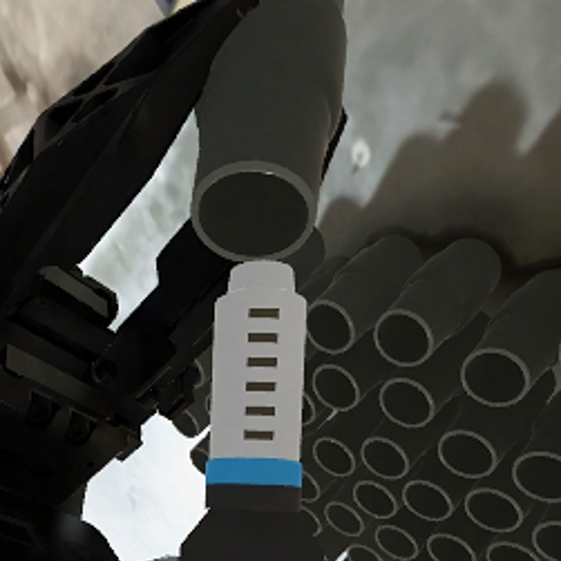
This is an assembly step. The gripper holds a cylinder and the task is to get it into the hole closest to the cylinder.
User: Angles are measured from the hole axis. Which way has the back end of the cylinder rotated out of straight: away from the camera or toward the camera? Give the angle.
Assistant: Away from the camera, 20°
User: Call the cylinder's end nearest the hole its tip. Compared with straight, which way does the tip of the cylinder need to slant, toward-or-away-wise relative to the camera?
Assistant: Away from the camera
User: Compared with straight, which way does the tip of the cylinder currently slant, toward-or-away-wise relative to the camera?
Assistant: Toward the camera
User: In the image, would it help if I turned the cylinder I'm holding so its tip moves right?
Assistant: Yes
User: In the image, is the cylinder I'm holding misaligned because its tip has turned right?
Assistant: No
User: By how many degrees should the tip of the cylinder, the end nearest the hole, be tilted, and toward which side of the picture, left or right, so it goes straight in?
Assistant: 5° to the right
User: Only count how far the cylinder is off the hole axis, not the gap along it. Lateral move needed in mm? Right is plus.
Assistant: -3 mm
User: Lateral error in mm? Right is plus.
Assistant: 3 mm
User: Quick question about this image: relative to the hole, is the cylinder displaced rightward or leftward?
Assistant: It's displaced rightward.
